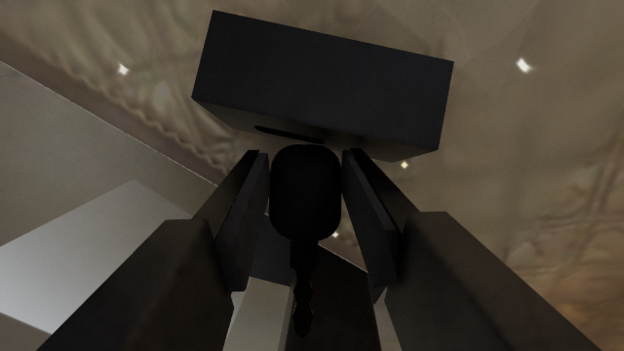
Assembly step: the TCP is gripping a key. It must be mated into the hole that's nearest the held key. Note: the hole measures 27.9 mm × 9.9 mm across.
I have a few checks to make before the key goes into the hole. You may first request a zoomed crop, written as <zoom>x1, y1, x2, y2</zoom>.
<zoom>150, 10, 470, 330</zoom>
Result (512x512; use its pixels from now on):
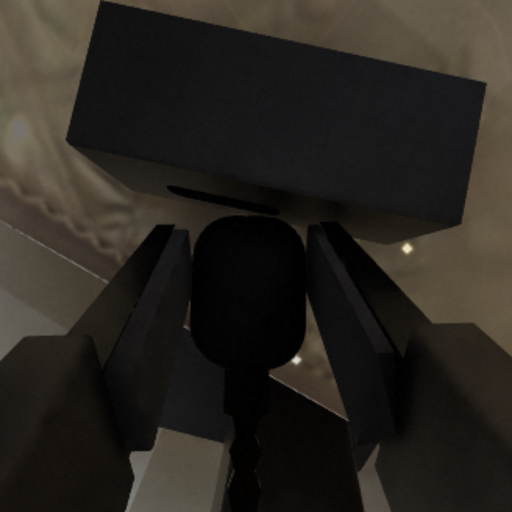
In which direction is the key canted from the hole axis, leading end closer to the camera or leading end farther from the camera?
farther
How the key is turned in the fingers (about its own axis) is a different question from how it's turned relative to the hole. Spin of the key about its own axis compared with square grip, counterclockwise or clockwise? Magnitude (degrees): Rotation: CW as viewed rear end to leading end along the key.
counterclockwise, 1°
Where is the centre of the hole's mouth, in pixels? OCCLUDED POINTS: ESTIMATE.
[223, 201]
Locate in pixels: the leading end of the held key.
[250, 217]
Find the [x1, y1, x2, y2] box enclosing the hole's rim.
[166, 185, 279, 215]
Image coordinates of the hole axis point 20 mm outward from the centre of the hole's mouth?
[205, 281]
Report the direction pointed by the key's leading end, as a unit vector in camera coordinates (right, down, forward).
[0.02, -0.99, 0.14]
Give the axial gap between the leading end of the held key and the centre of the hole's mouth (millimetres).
2.5 mm
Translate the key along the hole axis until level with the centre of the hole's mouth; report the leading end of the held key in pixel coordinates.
[252, 207]
